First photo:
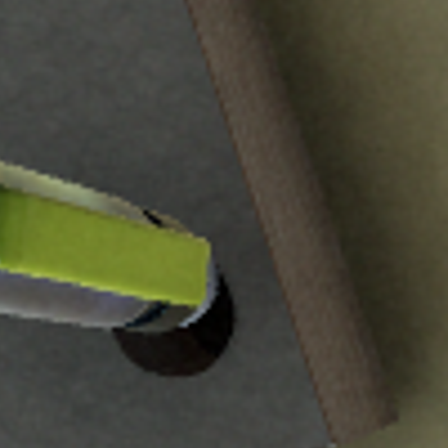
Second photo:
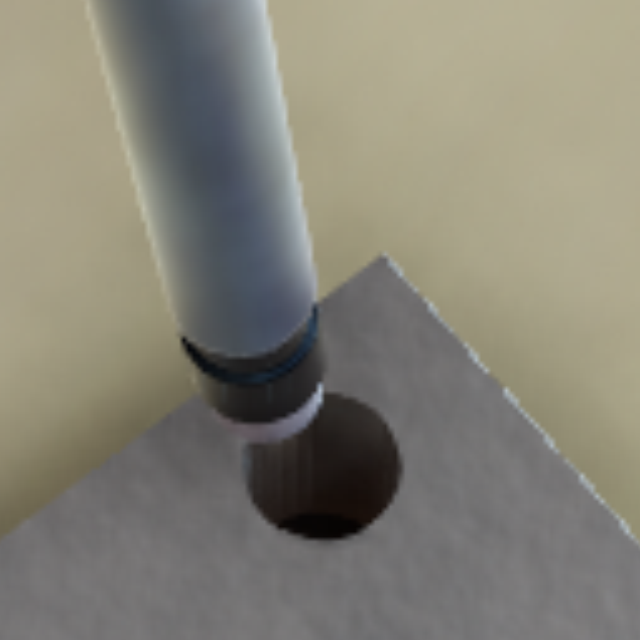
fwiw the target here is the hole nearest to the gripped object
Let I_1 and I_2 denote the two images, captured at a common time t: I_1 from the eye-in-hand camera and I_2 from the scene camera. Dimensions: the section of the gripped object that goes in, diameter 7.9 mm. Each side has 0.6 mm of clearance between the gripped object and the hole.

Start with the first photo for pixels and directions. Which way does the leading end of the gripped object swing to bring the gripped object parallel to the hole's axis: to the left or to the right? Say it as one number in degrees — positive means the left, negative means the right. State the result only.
1
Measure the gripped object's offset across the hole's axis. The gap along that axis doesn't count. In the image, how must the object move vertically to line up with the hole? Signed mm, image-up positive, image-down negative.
-2 mm
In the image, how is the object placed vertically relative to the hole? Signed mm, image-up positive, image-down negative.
+2 mm
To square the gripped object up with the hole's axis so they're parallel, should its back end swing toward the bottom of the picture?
Yes
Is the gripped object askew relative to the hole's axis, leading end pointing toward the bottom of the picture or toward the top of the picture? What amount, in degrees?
5° down
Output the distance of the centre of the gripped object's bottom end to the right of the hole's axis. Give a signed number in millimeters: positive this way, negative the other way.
2
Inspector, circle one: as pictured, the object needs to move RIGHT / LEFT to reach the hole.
Left
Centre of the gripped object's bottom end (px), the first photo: (172, 277)
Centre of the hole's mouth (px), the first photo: (170, 310)
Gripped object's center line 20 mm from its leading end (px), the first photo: (84, 257)
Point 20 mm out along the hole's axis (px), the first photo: (90, 321)
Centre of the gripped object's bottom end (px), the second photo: (265, 391)
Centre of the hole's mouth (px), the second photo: (321, 465)
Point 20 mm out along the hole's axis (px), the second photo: (324, 335)
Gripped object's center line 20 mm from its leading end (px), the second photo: (236, 266)
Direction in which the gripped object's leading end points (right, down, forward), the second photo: [0.07, 0.35, 0.93]
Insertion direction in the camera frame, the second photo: [0.00, 0.39, 0.92]
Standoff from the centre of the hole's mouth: 8 mm
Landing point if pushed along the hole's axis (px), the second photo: (265, 444)
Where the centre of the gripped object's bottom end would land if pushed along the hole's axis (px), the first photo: (202, 274)
